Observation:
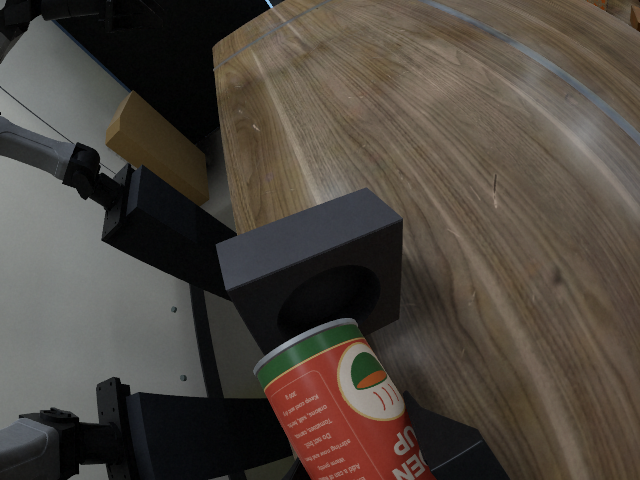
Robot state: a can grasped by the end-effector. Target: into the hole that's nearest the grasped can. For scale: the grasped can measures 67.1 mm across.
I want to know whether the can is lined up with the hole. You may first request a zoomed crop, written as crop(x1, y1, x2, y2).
crop(40, 150, 370, 480)
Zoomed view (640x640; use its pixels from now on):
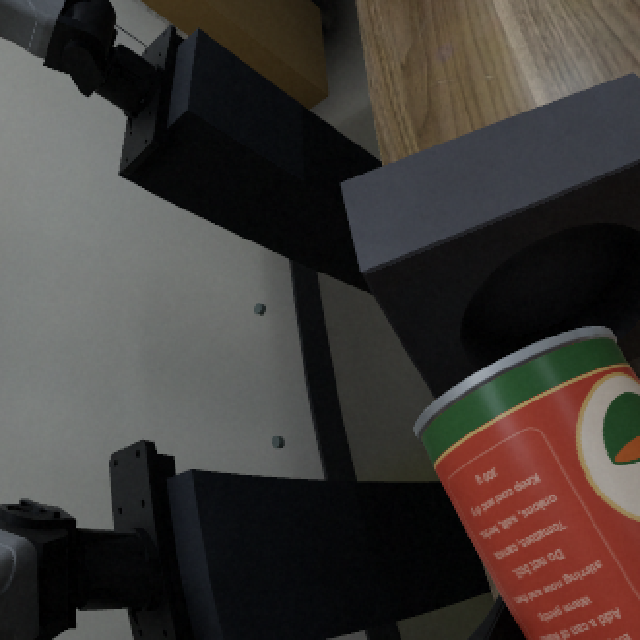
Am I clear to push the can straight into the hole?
No. Tilt the can's back end 18.1° toward the camera, pivoting on its leading end. Shift the can 2.4 cm right and 0.6 cm toward the camera. Then slide it straight in.
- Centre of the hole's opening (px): (565, 310)
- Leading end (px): (515, 386)
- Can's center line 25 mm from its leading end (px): (555, 457)
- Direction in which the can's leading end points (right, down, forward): [-0.47, -0.73, 0.50]
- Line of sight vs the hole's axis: 53.9°
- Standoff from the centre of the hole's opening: 1.3 cm
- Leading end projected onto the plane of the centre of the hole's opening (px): (501, 355)
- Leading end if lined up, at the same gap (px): (583, 340)
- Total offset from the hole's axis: 2.5 cm
